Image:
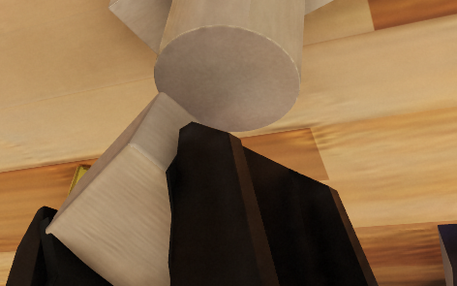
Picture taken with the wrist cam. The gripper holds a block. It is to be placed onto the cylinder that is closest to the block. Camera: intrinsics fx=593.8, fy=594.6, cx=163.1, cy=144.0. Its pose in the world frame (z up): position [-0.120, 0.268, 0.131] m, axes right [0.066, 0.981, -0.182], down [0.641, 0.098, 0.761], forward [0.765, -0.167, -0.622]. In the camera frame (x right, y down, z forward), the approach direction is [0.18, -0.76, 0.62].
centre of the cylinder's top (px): (225, 84)
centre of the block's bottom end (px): (184, 192)
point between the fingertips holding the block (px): (157, 199)
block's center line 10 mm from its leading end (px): (164, 231)
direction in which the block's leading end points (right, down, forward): [0.35, -0.58, 0.73]
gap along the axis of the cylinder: 25.8 mm
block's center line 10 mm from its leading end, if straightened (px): (174, 241)
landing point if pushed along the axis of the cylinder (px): (204, 89)
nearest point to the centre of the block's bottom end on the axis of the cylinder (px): (207, 188)
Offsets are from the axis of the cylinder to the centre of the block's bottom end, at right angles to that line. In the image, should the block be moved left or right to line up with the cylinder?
Right
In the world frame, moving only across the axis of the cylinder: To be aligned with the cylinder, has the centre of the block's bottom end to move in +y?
yes
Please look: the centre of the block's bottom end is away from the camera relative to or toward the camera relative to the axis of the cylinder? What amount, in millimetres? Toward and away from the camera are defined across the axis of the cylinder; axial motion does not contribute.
2.3 mm away
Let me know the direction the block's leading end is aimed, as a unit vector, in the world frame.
[0.21, 0.16, -0.96]
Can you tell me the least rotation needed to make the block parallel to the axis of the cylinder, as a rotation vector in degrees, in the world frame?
[-9, 12, 0]
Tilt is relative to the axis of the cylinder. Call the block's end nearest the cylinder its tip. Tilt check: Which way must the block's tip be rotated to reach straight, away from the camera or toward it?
The tip must be rotated 11° toward the camera.
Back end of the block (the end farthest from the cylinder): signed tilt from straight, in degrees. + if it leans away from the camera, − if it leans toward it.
-11°
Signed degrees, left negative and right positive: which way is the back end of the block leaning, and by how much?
-11°
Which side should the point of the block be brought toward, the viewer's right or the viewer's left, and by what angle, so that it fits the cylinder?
The viewer's left, 11°
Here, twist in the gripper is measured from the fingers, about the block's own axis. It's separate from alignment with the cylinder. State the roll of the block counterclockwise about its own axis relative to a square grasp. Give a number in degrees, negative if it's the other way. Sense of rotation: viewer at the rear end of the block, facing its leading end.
10
